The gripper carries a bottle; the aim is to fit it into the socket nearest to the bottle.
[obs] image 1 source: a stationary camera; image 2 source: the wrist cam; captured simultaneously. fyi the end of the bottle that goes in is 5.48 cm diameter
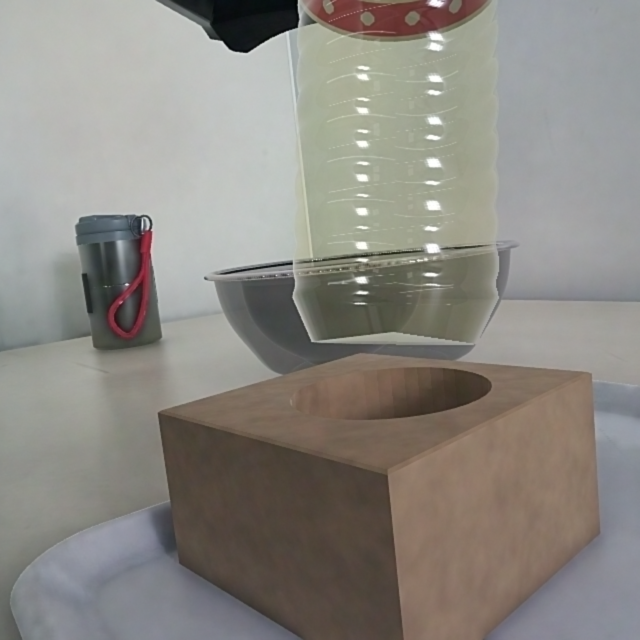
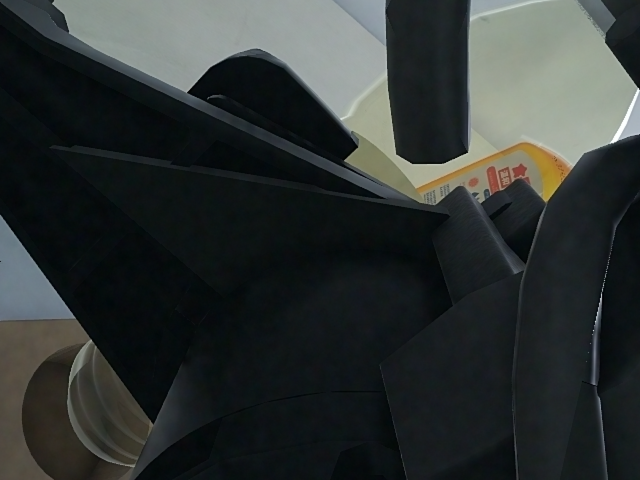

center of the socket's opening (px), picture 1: (388, 389)
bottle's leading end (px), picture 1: (393, 343)
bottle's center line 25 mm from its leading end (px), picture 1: (394, 251)
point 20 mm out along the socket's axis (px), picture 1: (382, 319)
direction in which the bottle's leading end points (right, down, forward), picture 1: [-0.02, 1.00, -0.05]
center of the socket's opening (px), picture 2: (91, 412)
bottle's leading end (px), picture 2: (122, 407)
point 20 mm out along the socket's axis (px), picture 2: (123, 402)
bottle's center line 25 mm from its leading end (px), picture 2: (158, 379)
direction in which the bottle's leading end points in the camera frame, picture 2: [-0.69, 0.54, 0.48]
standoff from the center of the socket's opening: 13.7 mm
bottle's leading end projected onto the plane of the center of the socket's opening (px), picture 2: (101, 414)
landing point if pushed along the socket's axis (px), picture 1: (397, 392)

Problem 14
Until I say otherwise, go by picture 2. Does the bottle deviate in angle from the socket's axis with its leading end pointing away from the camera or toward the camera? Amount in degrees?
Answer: away, 1 deg

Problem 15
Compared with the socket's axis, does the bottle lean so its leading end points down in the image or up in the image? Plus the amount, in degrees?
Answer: down, 12 deg

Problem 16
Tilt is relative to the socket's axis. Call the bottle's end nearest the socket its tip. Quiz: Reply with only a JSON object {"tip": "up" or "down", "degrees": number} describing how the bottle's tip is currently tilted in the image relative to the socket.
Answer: {"tip": "down", "degrees": 12}

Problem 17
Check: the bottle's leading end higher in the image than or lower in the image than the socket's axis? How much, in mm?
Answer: lower, 1.7 mm

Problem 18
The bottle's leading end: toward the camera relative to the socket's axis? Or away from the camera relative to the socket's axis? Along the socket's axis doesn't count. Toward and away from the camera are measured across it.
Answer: away

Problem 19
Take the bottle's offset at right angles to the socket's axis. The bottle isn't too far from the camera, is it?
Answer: Yes, it is.

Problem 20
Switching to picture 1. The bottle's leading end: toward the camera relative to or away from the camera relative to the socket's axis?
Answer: toward

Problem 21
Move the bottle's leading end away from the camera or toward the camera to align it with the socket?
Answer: away

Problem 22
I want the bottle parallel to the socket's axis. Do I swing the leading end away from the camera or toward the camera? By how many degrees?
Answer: away, 11 deg

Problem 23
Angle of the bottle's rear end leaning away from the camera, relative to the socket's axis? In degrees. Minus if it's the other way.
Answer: 11
